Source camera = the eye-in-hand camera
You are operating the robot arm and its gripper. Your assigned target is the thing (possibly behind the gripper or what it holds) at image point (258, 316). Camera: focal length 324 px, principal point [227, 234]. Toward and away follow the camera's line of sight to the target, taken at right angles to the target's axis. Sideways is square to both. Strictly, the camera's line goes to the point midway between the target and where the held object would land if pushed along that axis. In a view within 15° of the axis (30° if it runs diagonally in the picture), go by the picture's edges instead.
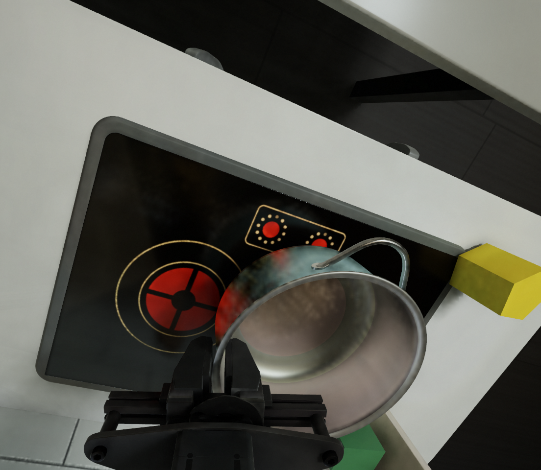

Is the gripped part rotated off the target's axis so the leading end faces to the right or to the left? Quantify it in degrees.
Right, 1°
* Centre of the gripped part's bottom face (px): [292, 312]
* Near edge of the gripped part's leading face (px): [269, 257]
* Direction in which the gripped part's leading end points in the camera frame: [-0.12, -0.38, 0.92]
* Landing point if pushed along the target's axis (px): [287, 303]
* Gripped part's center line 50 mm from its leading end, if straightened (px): [320, 364]
